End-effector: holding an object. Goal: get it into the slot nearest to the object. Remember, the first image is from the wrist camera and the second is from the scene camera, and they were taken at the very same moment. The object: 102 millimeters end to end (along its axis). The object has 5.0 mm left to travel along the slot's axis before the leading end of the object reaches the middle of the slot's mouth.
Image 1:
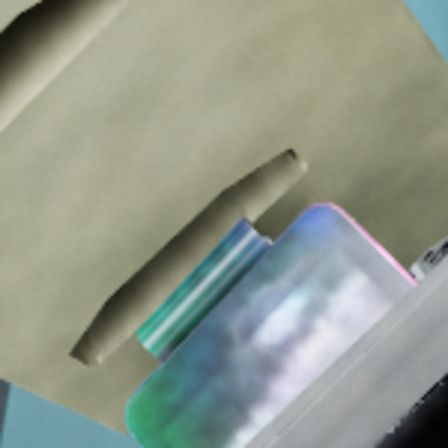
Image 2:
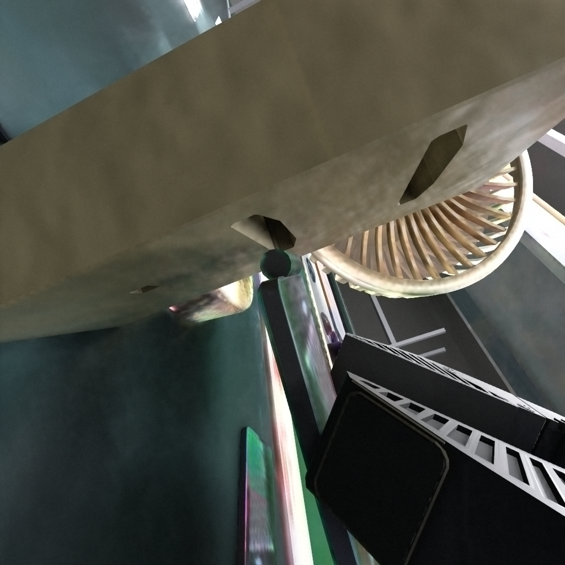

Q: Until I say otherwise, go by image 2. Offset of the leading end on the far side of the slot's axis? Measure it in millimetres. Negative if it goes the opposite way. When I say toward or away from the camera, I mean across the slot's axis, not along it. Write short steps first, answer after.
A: Image 2: leading end at [279, 251], slot at [273, 237]
Image 1: leading end at [194, 276], slot at [182, 258]
Let g be the gap along the axis, d the offset away from image 2's camera, and s the offset to the right in image 2
s ≈ 0.2 mm
In image 2 it looks 4.9 mm out along the axis: 0.97 g + 0.25 d = 4.9
In image 1 it looks 0.0 mm across the axis (right is positive): 0.99 d - 0.11 s = 0.0
Solving: g = 5.0 mm, d = 0.0 mm
Answer: 0.0

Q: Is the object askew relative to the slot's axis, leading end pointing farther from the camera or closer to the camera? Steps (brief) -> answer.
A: If it were straight, the object would be seen about 78° from end-on
It's seen about 85° from end-on
Its rear end leans 85 - 78 = 7° farther from the camera, so its leading end points closer to the camera
Answer: closer
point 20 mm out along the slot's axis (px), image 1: [234, 338]
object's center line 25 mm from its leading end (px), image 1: [280, 374]
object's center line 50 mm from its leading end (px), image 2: [324, 405]
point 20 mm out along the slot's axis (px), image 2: [295, 297]
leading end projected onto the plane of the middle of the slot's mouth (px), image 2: [274, 236]
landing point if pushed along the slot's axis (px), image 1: [182, 257]
